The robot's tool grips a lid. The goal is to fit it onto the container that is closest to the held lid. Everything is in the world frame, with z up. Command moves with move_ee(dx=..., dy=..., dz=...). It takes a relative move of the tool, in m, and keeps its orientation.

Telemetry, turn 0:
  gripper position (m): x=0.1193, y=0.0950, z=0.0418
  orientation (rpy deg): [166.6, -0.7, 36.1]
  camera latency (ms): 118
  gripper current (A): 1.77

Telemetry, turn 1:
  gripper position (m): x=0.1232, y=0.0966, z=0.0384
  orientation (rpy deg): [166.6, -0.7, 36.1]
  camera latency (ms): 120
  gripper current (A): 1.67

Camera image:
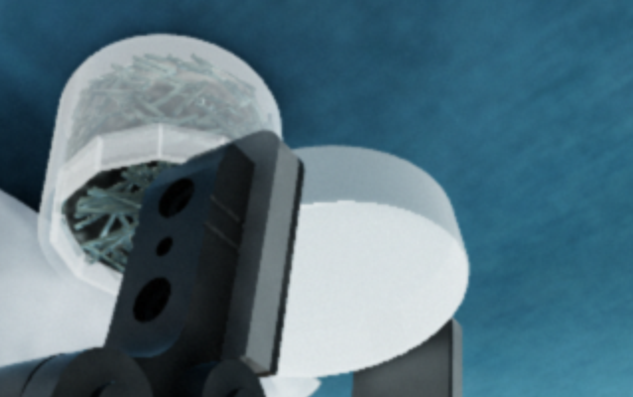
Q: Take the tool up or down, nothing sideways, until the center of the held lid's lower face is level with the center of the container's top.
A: move_ee(dx=0.0000, dy=0.0000, dz=-0.0128)
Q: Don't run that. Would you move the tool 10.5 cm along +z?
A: move_ee(dx=0.0000, dy=0.0000, dz=0.1050)
